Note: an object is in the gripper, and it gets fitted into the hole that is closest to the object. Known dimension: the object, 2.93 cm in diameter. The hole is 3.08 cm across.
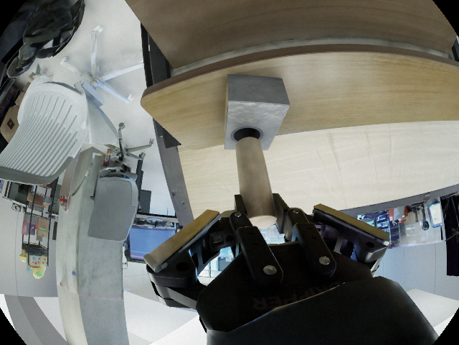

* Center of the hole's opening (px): (246, 135)
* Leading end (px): (248, 146)
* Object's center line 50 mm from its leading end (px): (254, 183)
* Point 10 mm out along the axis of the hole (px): (247, 143)
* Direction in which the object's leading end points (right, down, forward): [-0.05, -0.79, 0.61]
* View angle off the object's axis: 45°
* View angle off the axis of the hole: 57°
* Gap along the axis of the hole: 12.7 mm
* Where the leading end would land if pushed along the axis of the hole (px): (247, 136)
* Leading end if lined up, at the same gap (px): (247, 145)
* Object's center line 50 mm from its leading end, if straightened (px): (251, 189)

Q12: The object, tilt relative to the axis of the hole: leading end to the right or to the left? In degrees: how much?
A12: Left, 4°

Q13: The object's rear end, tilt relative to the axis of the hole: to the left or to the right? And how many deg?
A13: Right, 4°

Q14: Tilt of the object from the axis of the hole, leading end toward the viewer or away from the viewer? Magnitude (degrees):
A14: Away, 16°

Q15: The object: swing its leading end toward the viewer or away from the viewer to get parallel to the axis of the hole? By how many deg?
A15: Toward, 16°

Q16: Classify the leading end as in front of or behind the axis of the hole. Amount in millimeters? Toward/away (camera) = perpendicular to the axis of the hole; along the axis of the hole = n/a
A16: Behind, 2.5 mm

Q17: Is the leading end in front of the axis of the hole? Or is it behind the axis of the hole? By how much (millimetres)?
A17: Behind, 2.5 mm
